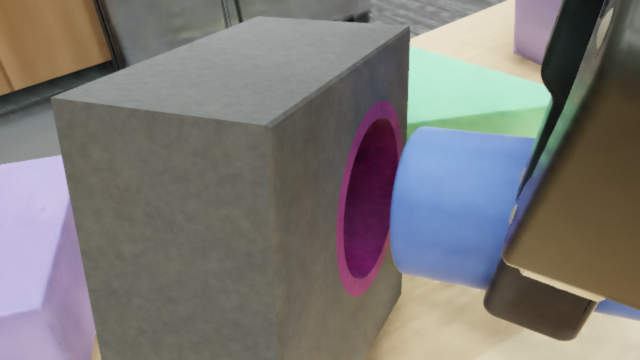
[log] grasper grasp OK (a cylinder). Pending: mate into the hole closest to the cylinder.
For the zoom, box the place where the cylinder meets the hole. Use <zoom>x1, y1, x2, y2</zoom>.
<zoom>200, 30, 530, 360</zoom>
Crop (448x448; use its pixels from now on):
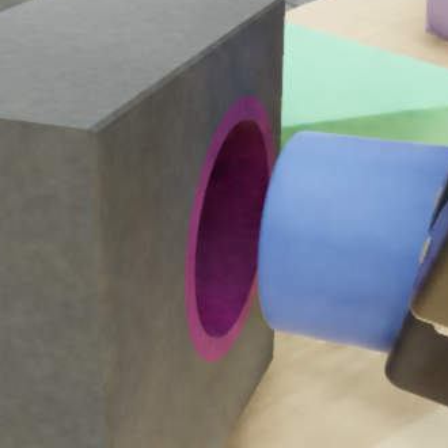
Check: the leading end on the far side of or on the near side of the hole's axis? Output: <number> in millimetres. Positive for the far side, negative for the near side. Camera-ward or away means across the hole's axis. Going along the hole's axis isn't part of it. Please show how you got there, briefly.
Leading end at [288, 231], hole at [235, 229]
Gap along the axis ≈ 9.3 mm
Pushed straight in, it lands at [243, 223]
Its miss has a component of 6.8 px to the far side
Scale that way ≈ 1.47 px/mm
Offset = 6.8 / 1.47 = 4.6 mm
So: 4.6
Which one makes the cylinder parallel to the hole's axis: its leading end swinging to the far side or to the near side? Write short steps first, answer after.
Leading end at [288, 231]
20 mm back along its center line: [392, 245]
If it were straight, that would be at [392, 247]
The difference has a component of 0.6 px to the near side
At about 0.7 px/mm, that's 0.6 / 0.7 = 0.9 mm
Its tail end leans asin(0.9 / 20) = 3° that way, so its leading end points to the far side
So: Near side
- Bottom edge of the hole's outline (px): [217, 340]
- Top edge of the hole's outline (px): [253, 118]
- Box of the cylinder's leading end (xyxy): [254, 130, 317, 331]
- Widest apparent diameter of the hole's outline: 222 px
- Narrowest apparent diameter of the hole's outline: 66 px
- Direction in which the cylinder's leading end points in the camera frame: [-0.91, -0.12, 0.41]
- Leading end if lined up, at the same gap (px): [281, 236]
